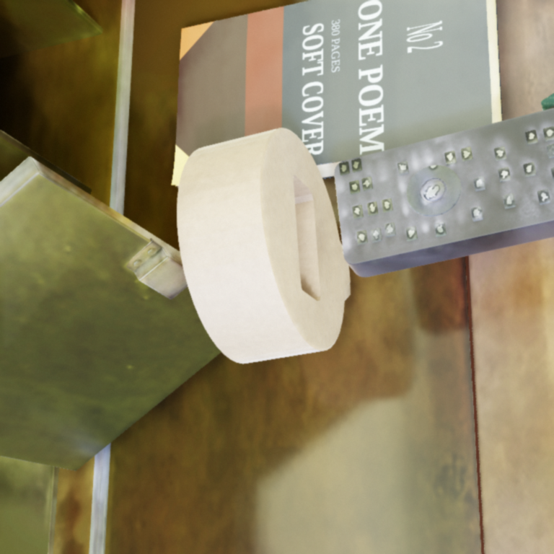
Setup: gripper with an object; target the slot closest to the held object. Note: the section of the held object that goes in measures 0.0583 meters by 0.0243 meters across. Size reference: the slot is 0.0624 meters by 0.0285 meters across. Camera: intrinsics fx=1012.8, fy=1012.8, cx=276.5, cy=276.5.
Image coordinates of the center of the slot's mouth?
(307, 238)
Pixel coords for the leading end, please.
(344, 222)
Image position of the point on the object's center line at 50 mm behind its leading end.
(440, 199)
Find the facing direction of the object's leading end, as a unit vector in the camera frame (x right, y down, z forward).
[-0.93, 0.21, 0.30]
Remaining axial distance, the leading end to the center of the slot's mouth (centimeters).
1.95 cm
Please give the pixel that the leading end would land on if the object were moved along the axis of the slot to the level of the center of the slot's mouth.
(308, 229)
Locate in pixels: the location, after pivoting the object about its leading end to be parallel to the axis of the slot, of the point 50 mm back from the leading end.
(440, 202)
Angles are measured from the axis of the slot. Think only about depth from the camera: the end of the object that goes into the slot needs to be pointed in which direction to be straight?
Away from the camera
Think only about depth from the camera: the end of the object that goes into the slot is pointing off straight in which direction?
Toward the camera
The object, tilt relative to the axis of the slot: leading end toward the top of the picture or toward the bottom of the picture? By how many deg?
down, 1.3 degrees
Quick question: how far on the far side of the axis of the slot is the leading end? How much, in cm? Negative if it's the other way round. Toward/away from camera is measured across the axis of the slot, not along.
+0.60
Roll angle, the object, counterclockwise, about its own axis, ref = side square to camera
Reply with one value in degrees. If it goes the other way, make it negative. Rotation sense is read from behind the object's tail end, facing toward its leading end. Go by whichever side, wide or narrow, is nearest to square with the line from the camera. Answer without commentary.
-26.2
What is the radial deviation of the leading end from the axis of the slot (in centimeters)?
0.75 cm
